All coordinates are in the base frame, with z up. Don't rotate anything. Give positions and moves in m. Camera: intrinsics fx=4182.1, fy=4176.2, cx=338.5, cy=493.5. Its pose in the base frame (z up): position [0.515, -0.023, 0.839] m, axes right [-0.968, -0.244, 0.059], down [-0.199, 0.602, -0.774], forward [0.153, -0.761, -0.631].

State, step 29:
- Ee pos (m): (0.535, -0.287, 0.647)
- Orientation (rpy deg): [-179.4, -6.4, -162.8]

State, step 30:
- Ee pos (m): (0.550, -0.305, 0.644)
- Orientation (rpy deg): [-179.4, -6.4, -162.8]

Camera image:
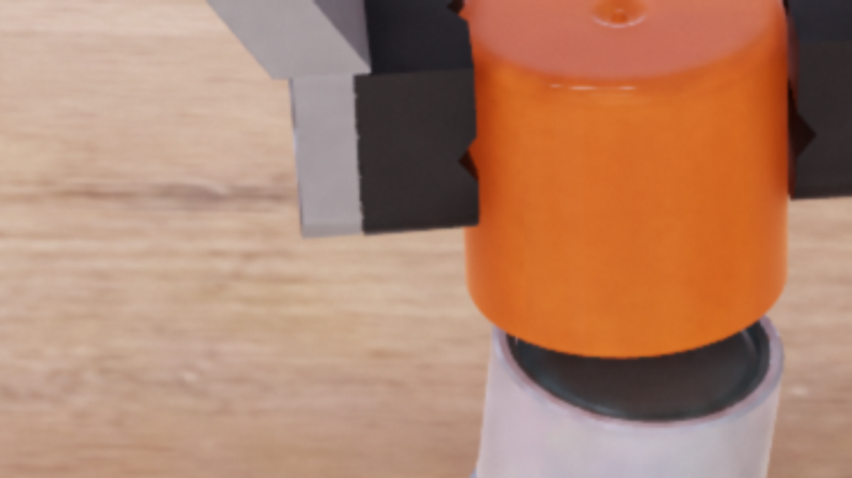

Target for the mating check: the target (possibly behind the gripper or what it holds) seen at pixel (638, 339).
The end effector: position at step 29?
(0.535, -0.287, 0.647)
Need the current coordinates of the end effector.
(0.550, -0.305, 0.644)
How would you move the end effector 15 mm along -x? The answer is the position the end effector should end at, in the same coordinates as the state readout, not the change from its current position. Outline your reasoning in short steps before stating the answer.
Now at (0.550, -0.305, 0.644)
Move by (-0.015, 0.000, 0.000)
x: 0.550 - 0.015 = 0.535
y: -0.305 + 0.000 = -0.305
z: 0.644 + 0.000 = 0.644
So: (0.535, -0.305, 0.644)
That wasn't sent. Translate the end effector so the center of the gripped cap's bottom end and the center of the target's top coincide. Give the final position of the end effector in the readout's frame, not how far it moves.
(0.548, -0.304, 0.638)
